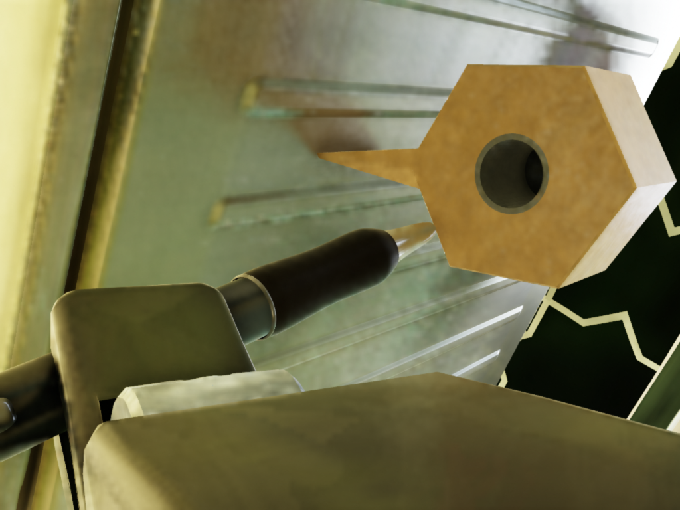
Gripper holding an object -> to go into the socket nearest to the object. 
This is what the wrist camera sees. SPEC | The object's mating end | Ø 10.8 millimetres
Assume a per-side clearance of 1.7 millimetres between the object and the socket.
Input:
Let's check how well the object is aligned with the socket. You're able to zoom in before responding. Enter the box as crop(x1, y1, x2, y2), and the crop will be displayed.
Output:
crop(250, 80, 550, 380)
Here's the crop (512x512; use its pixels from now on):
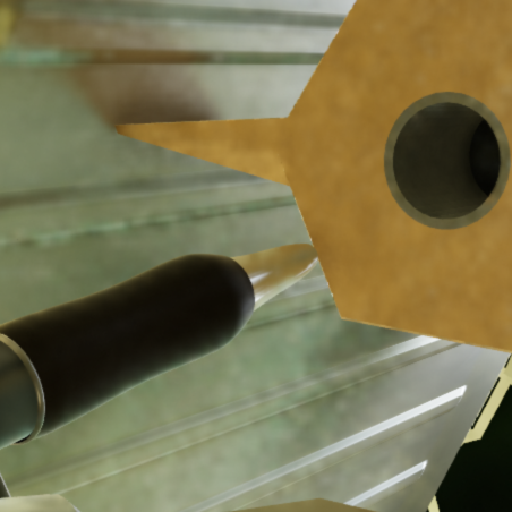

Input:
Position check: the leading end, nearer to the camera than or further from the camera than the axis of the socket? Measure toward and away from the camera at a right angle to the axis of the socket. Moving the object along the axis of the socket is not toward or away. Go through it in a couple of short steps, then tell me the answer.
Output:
Leading end at (309, 255), socket at (445, 161)
Gap along the axis ≈ 16.8 mm
Pushed straight in, it lands at (379, 242)
Its miss has a component of 75.3 px further from the camera
Scale that way ≈ 7.26 px/mm
Offset = 75.3 / 7.26 = 10.4 mm
Answer: Further

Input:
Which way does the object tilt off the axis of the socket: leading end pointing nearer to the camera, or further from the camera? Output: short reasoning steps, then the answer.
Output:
Leading end at (309, 255)
30 mm back along its center line: (137, 329)
If it were straight, that would be at (149, 283)
The difference has a component of 20.5 px further from the camera
At about 7.67 px/mm, that's 20.5 / 7.67 = 2.7 mm
Its rear end leans asin(2.7 / 30) = 5° that way, so its leading end points nearer to the camera
Answer: Nearer

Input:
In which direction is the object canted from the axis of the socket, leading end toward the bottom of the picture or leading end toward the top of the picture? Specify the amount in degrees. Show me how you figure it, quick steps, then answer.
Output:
Leading end at (309, 255)
30 mm back along its center line: (137, 329)
If it were straight, that would be at (149, 283)
The difference has a component of 45.1 px toward the bottom of the picture
At about 9.98 px/mm, that's 45.1 / 9.98 = 4.5 mm
Its rear end leans asin(4.5 / 30) = 9° that way, so its leading end points toward the top of the picture
Answer: 9 degrees up

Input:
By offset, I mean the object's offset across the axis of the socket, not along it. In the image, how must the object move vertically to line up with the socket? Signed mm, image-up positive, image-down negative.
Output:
+9.0 mm

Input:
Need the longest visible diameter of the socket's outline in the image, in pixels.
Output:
117

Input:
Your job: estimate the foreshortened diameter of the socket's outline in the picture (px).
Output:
107

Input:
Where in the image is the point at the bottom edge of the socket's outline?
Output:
(452, 219)

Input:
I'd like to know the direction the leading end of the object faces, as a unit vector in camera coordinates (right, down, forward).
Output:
[0.66, -0.28, 0.70]

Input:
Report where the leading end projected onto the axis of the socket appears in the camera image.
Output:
(377, 166)

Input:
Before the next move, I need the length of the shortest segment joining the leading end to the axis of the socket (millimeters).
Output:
13.7
